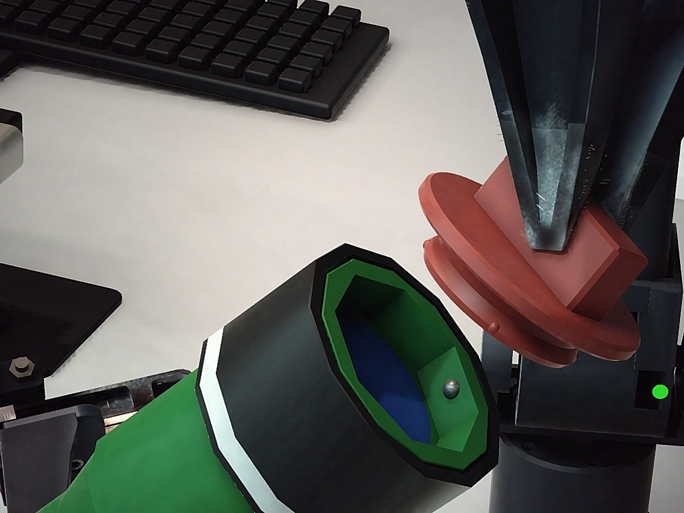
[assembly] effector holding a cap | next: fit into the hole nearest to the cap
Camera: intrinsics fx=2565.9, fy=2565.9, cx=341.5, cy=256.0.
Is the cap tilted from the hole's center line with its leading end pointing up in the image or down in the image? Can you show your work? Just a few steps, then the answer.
Leading end at [495, 306]
10 mm back along its center line: [524, 271]
If it were straight, that would be at [530, 282]
The difference has a component of 12.6 px up in the image
At about 4.69 px/mm, that's 12.6 / 4.69 = 2.7 mm
Its back end leans asin(2.7 / 10) = 16° that way, so its leading end points down in the image
Answer: Down
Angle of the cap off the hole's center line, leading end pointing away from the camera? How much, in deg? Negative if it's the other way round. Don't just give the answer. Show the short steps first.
If it were straight, the cap would be seen about 64° from end-on
It's seen about 74° from end-on
Its back end leans 74 - 64 = 10° away from the camera, so its leading end points toward the camera
Answer: -10
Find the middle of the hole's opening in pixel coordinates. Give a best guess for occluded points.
[408, 363]
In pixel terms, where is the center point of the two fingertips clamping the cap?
[565, 255]
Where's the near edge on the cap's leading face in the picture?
[469, 319]
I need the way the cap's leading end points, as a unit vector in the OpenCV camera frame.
[-0.59, 0.75, 0.29]
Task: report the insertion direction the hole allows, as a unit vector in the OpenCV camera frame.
[-0.71, 0.52, 0.48]
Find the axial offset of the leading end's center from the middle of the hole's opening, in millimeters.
25.6 mm
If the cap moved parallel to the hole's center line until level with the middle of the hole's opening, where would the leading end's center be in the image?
[409, 365]
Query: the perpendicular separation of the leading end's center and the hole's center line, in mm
0.7 mm
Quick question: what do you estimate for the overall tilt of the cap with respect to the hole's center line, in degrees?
18 deg
